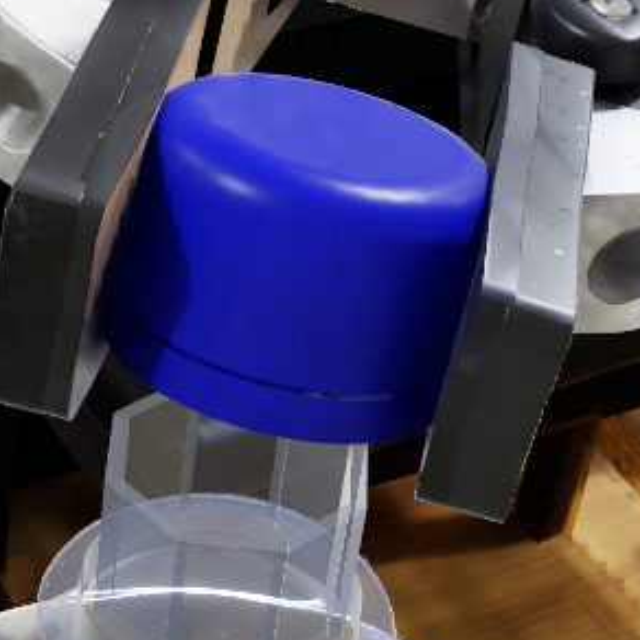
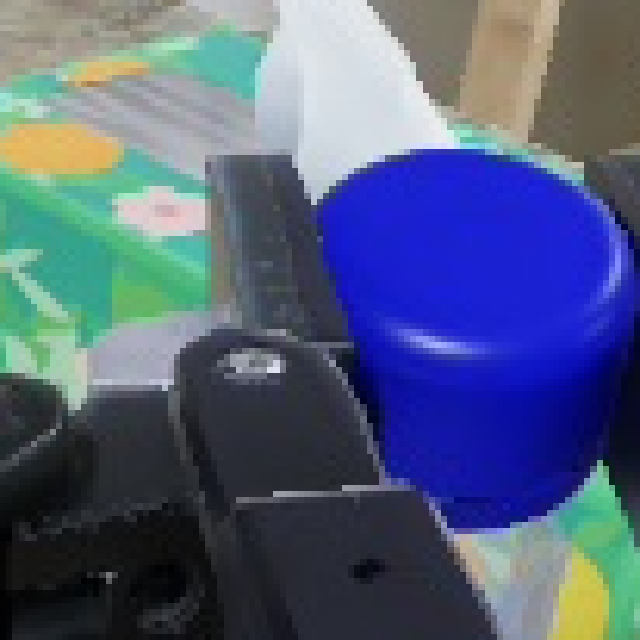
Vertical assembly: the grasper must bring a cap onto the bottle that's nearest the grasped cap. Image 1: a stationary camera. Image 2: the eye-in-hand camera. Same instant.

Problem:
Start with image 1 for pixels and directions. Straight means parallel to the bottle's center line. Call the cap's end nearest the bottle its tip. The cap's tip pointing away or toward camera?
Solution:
toward
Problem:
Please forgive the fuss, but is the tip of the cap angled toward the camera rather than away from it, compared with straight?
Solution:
Yes
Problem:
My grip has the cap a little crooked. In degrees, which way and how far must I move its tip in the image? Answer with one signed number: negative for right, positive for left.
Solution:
-5°
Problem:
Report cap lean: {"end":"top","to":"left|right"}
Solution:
{"end":"top","to":"right"}
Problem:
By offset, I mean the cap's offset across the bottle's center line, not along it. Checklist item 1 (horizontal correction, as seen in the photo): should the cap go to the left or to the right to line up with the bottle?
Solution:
Left
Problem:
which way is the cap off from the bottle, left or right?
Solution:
right
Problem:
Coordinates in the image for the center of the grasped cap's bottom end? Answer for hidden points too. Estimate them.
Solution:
(275, 359)
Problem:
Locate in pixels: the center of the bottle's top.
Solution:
(239, 458)
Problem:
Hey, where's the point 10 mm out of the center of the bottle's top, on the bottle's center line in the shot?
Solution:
(252, 368)
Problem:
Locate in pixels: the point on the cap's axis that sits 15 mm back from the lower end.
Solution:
(317, 193)
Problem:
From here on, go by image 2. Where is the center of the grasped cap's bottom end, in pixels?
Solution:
(445, 411)
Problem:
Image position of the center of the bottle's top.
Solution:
(445, 521)
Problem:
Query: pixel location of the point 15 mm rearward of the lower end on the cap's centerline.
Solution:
(465, 286)
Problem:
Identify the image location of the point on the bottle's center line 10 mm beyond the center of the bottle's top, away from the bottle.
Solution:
(463, 430)
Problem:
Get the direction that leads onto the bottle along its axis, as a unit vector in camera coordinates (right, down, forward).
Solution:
[-0.05, 0.87, 0.49]
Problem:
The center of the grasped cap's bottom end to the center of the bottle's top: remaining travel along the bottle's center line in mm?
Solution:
12 mm
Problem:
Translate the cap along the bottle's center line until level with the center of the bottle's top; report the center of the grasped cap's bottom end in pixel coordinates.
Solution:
(425, 518)
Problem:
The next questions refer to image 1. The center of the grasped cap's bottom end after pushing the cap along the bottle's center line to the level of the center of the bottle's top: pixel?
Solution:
(260, 465)
